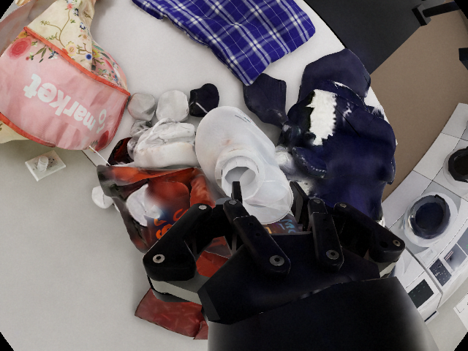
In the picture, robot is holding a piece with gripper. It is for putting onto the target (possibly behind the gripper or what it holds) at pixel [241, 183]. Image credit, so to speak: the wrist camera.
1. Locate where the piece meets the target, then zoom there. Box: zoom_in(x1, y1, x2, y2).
zoom_in(200, 110, 320, 230)
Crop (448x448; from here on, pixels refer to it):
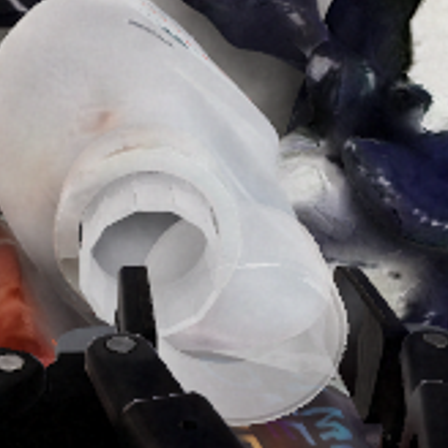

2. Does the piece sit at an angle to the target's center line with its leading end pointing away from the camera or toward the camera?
Toward
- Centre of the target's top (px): [152, 272]
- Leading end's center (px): [233, 288]
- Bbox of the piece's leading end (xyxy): [139, 201, 324, 365]
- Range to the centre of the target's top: 19.6 cm
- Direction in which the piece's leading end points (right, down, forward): [-0.02, -0.45, 0.89]
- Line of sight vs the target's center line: 23°
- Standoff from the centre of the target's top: 22.0 mm
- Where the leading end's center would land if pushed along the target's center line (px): [221, 255]
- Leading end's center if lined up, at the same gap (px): [155, 307]
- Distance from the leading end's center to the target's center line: 19.3 mm
